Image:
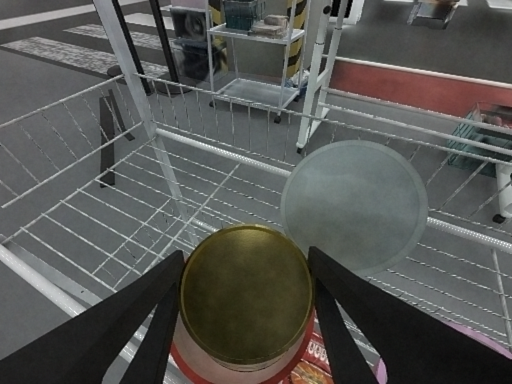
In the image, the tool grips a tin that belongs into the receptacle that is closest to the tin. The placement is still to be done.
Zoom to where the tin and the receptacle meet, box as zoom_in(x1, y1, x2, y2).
zoom_in(140, 104, 420, 384)
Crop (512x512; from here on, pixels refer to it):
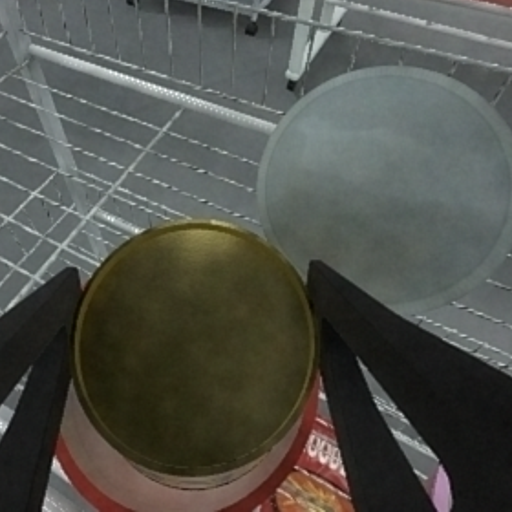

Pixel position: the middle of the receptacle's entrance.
[183, 353]

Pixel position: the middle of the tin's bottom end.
[196, 368]

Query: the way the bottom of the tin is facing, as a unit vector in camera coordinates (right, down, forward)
[-0.02, 0.67, 0.75]

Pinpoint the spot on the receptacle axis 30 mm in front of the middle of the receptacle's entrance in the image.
[178, 319]

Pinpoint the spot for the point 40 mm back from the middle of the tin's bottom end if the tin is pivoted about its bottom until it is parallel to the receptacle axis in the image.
[192, 321]

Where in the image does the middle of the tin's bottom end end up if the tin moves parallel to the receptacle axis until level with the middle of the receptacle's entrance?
[196, 374]

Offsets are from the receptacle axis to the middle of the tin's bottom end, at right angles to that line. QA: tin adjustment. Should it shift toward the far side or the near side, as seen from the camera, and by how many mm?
Far side, 7.5 mm

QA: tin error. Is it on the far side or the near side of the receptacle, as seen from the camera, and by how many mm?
Near side, 7.5 mm
